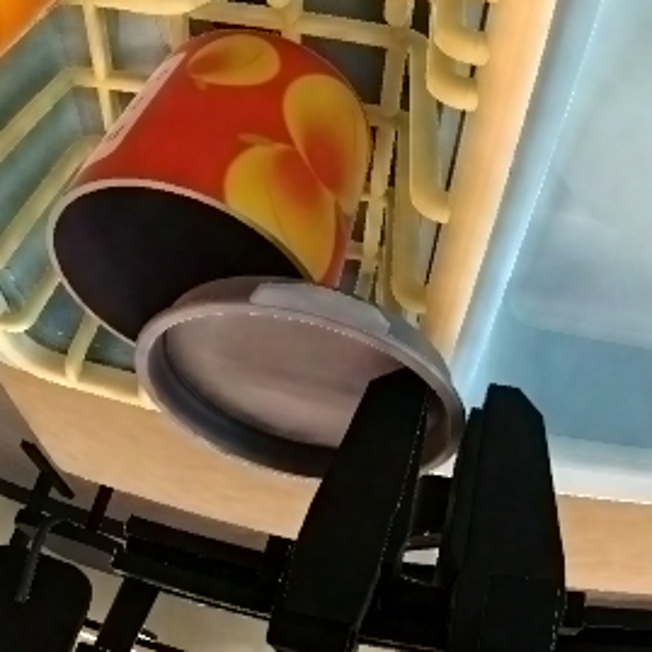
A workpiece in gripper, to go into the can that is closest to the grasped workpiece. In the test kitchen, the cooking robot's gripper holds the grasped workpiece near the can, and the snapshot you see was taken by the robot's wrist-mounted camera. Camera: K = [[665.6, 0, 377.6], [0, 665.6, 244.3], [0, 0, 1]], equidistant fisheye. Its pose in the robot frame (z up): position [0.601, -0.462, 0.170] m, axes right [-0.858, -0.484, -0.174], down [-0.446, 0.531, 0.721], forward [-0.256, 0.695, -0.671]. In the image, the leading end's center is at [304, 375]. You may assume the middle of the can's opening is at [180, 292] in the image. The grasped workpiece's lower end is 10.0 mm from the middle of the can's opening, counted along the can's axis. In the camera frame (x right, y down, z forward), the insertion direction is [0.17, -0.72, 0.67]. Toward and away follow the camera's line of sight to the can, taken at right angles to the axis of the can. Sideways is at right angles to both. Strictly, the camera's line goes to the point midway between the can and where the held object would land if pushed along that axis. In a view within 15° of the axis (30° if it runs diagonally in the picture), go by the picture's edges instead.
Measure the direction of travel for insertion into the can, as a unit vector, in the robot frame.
[0.00, 0.00, -1.00]

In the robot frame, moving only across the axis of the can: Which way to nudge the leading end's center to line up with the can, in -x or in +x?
+x

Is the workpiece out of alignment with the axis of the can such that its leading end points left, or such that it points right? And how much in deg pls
0°

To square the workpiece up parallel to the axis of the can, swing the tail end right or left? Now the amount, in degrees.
0°

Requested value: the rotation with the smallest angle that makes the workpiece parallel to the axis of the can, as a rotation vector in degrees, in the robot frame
[-2, 0, 0]
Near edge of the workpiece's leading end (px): [351, 292]
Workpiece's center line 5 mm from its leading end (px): [298, 396]
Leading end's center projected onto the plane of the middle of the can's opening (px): [315, 335]
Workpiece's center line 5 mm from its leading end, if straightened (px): [298, 397]
